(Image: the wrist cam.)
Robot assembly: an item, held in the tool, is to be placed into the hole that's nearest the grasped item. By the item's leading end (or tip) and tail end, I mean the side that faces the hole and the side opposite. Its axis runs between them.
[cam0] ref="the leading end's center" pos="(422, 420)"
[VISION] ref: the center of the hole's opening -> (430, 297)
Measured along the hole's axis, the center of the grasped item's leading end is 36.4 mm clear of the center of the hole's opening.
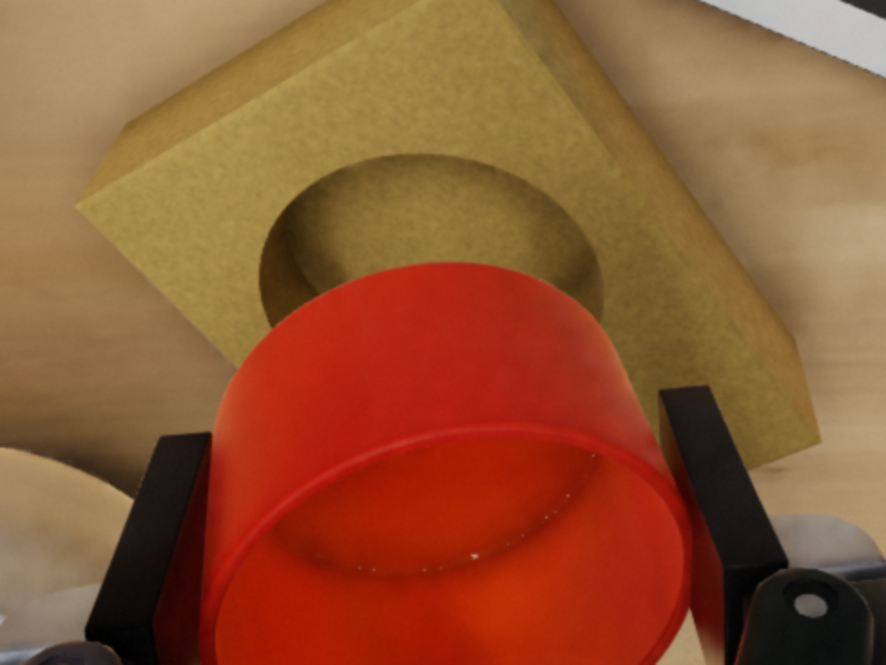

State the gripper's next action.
Tilt the item's tail end 14 degrees to the left and 5 degrees away from the viewer, pivoting on its leading end. Move the item 1.7 mm to the left and 9.0 mm away from the viewer. Then guide it straight in.
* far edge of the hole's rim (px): (412, 419)
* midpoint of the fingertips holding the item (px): (442, 446)
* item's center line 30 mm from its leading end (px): (455, 595)
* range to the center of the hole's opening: 20.8 cm
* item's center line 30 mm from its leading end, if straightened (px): (396, 606)
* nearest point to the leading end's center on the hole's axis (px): (405, 459)
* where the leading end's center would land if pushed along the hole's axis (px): (445, 261)
